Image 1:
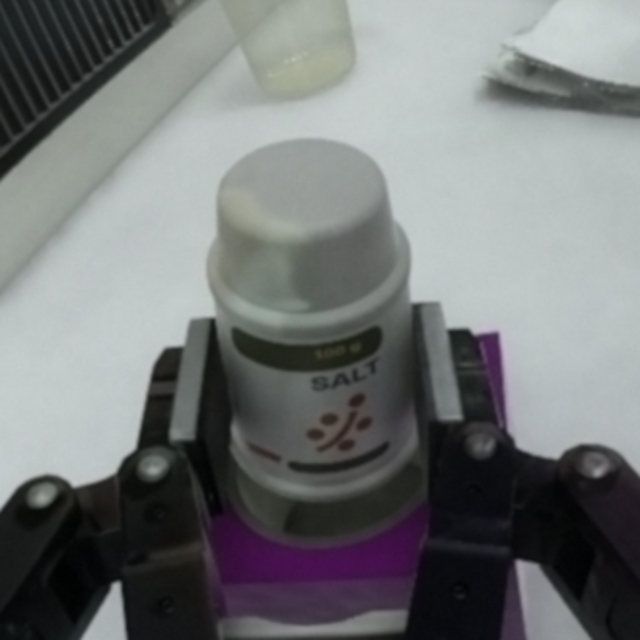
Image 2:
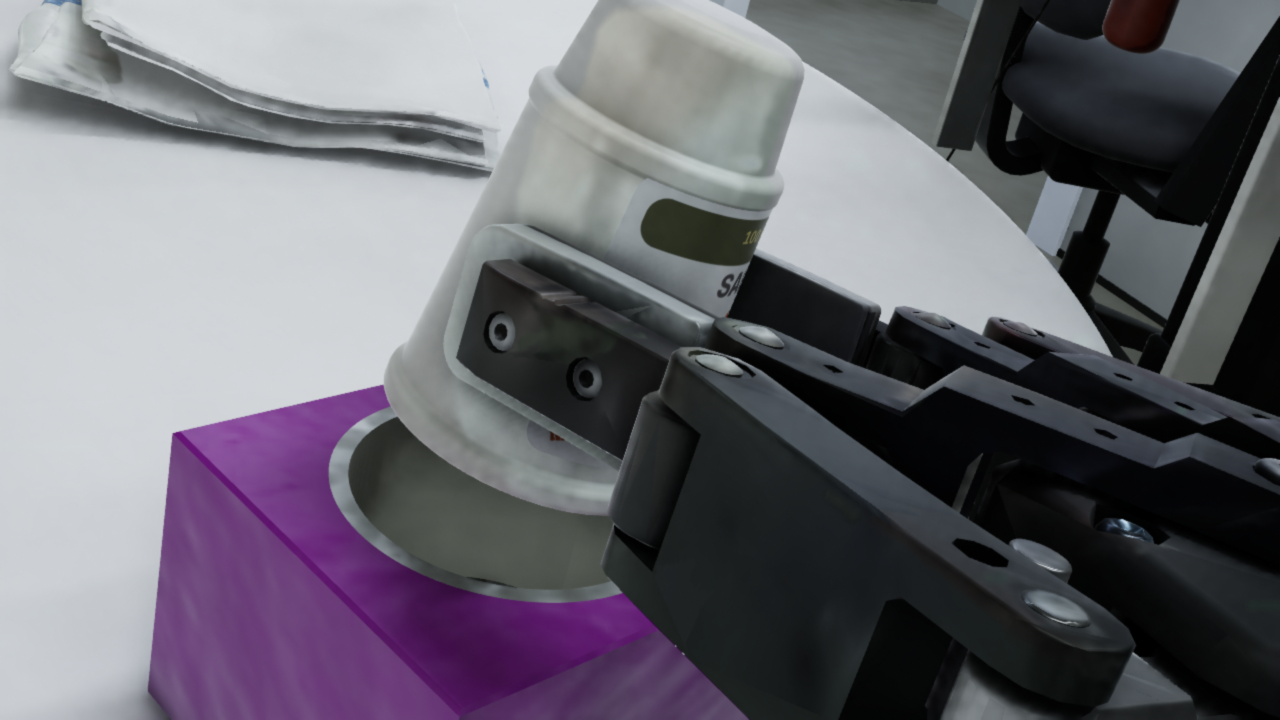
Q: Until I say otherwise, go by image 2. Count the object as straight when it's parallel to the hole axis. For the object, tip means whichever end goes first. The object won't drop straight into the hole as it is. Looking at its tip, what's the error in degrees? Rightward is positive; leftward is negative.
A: -10°

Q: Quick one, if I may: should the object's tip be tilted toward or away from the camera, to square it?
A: Away
